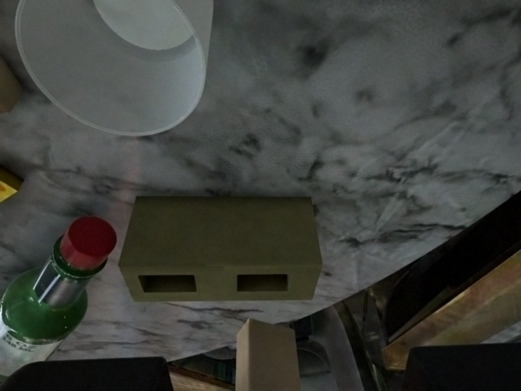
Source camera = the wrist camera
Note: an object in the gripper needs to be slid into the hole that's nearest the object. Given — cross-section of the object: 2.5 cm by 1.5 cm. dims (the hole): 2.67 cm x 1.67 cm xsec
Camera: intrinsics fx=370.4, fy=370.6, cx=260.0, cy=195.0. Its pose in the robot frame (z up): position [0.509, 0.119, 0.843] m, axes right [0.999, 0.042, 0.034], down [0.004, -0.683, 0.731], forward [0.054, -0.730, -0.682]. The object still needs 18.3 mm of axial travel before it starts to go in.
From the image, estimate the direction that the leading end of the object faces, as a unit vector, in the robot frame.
[0.02, -0.17, -0.99]

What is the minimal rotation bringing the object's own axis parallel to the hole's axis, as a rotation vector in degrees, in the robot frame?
[10, 1, 0]

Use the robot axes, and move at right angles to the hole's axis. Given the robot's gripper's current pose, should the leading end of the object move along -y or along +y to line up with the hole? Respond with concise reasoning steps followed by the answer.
Move right ≈ 0.1 mm, along [1.00, 0.07, 0.00]
Move to the far side ≈ -14.8 mm, along [0.07, -1.00, 0.00]
y: 0.1 × 0.07 + -14.8 × -1.0 = 14.8 mm
Answer: +y

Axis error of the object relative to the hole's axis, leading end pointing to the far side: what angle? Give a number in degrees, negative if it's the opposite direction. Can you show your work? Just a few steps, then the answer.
Leading end at (265, 331)
20 mm back along its center line: (267, 371)
If it were straight, that would be at (267, 374)
The difference has a component of 2.5 px to the near side
At about 0.73 px/mm, that's 2.5 / 0.73 = 3.4 mm
Its rear end leans asin(3.4 / 20) = 10° that way, so its leading end points to the far side
Answer: 10

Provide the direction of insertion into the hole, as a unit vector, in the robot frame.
[0.00, 0.00, -1.00]

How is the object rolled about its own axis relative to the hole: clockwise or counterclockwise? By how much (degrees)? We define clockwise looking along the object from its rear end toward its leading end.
23° clockwise

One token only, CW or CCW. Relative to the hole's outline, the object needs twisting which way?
CCW

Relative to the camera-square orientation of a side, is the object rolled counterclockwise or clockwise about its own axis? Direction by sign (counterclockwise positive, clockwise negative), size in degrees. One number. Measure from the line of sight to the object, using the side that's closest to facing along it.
-26

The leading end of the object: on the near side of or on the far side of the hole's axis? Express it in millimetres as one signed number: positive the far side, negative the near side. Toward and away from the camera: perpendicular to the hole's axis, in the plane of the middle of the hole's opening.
14.8

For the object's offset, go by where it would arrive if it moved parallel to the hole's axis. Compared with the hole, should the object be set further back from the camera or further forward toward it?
Further forward

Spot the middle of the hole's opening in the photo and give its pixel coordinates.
(263, 283)

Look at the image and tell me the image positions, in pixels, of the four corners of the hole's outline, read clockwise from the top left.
(236, 274), (292, 274), (288, 291), (237, 291)

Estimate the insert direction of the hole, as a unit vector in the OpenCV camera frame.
[-0.03, -0.73, 0.68]

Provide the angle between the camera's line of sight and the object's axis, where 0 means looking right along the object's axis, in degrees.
57

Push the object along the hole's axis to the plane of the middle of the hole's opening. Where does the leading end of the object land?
(264, 297)

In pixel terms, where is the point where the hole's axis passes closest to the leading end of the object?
(265, 318)
